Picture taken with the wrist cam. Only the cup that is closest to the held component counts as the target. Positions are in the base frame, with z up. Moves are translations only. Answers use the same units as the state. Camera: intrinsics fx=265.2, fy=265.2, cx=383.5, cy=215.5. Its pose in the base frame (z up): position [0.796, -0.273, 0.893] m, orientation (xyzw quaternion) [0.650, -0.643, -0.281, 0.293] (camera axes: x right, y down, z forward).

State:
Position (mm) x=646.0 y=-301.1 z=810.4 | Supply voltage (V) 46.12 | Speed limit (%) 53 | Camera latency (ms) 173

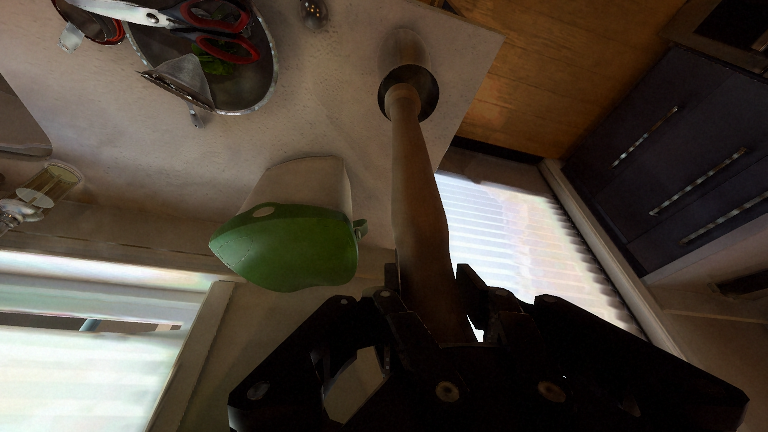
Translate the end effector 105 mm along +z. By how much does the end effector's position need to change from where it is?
x=0.0 y=0.0 z=105.0
